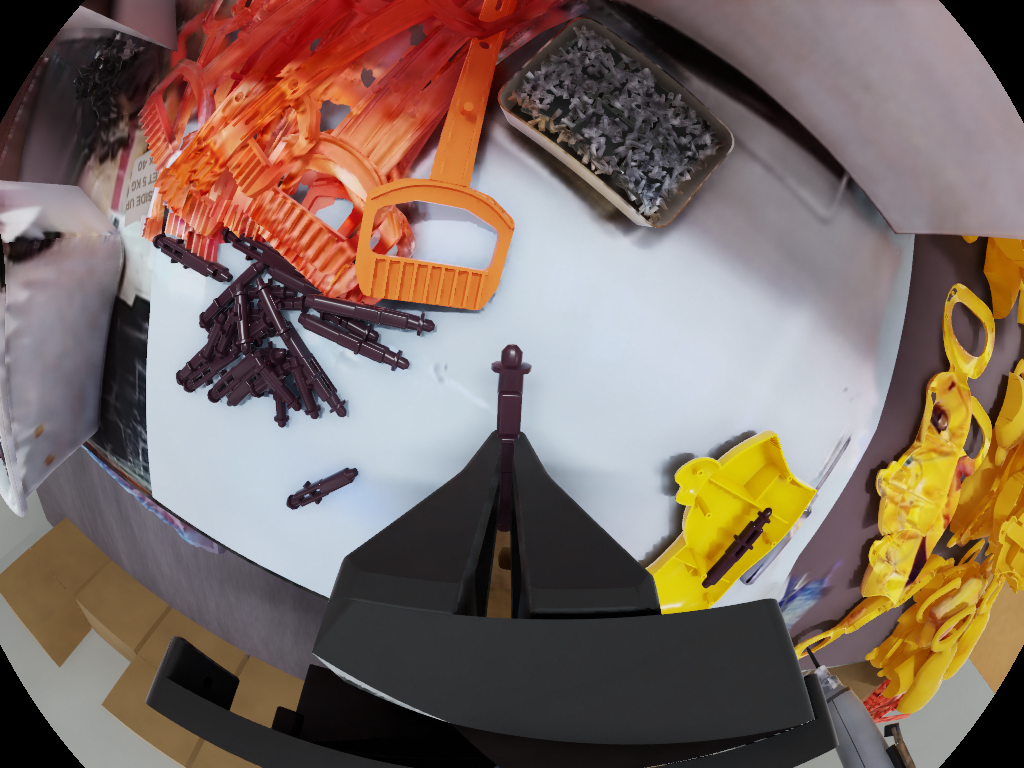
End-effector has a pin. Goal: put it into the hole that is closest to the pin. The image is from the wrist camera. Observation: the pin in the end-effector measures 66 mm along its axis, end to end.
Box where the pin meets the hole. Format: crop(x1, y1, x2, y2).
crop(420, 420, 580, 580)
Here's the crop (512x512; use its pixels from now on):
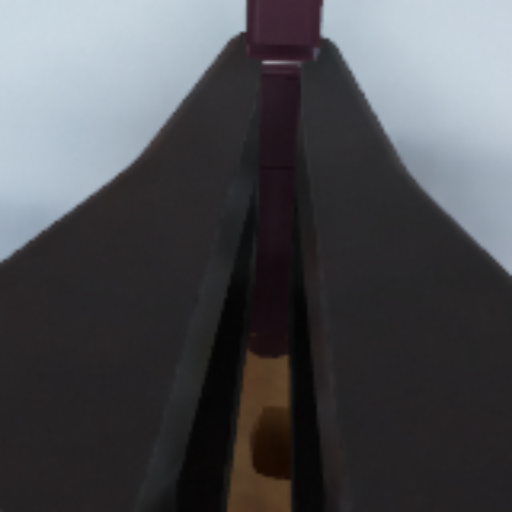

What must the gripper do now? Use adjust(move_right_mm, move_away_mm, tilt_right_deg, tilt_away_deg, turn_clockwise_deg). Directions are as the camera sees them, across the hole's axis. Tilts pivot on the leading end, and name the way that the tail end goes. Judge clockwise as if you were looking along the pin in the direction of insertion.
adjust(4.7, 0.5, 6, 1, 0)

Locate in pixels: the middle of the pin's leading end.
[270, 344]

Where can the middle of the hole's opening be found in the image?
[293, 443]

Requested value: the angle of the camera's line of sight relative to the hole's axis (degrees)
46.9°

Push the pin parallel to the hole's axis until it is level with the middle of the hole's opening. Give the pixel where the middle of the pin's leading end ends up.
[253, 439]

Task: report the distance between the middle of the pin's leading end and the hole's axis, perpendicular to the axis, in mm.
5 mm
